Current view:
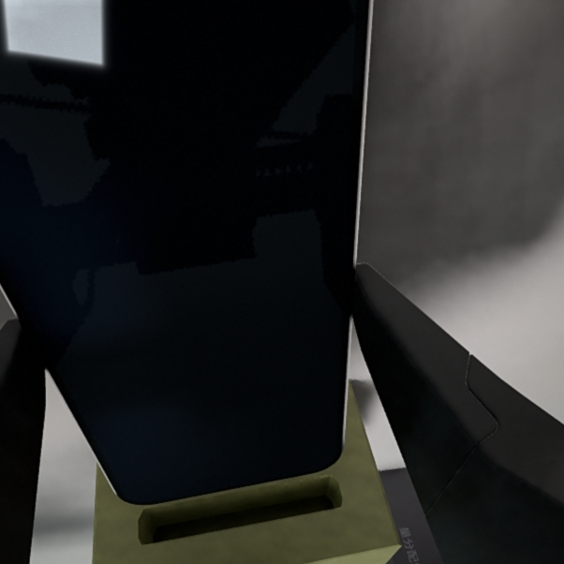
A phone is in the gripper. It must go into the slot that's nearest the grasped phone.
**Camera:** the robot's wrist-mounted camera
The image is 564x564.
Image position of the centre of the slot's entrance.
[241, 508]
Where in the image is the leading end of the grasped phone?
[234, 481]
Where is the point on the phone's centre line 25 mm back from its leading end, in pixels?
[225, 439]
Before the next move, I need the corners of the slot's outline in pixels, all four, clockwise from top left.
[137, 510], [336, 473], [344, 506], [138, 546]
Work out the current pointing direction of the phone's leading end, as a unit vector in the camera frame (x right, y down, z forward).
[0.07, 0.75, 0.66]
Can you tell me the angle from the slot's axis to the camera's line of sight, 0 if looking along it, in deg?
15
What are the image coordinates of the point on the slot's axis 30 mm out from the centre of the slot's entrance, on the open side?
[235, 483]
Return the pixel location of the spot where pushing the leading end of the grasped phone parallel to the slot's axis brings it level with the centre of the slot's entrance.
[241, 509]
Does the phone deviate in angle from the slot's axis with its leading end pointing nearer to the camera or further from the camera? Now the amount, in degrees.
11° nearer
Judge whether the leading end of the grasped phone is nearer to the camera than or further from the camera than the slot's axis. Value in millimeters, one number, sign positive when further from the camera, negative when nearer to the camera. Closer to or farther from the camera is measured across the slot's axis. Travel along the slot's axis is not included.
0
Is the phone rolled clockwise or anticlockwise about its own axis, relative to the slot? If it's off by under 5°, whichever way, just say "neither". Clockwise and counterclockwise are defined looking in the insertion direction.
neither
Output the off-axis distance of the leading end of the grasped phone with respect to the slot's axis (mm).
0
